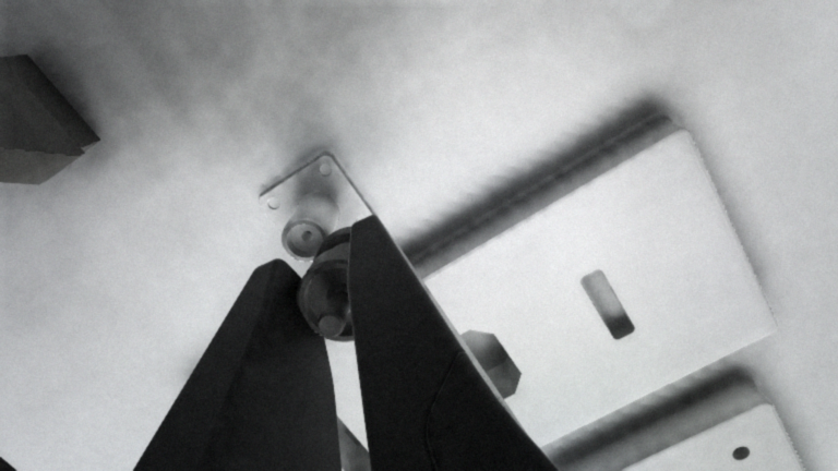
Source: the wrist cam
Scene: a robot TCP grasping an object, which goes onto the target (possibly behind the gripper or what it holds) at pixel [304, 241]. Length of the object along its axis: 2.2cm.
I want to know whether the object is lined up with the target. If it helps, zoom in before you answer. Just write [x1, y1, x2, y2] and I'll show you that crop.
[260, 130, 480, 350]
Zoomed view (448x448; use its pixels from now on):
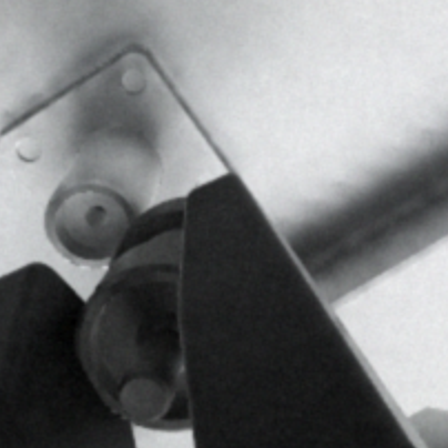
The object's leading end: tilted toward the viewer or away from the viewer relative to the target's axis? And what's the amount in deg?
1° away
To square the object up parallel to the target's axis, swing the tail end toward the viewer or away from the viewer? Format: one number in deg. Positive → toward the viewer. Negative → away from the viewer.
-1
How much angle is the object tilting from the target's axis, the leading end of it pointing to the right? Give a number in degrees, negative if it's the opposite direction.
6
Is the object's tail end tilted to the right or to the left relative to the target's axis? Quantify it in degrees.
6° left
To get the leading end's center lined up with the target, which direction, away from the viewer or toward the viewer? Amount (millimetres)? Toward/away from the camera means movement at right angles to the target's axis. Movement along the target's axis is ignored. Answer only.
0.7 mm toward
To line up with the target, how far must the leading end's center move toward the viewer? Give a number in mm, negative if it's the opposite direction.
0.7
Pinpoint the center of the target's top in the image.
(91, 226)
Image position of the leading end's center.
(200, 275)
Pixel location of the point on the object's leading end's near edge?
(226, 199)
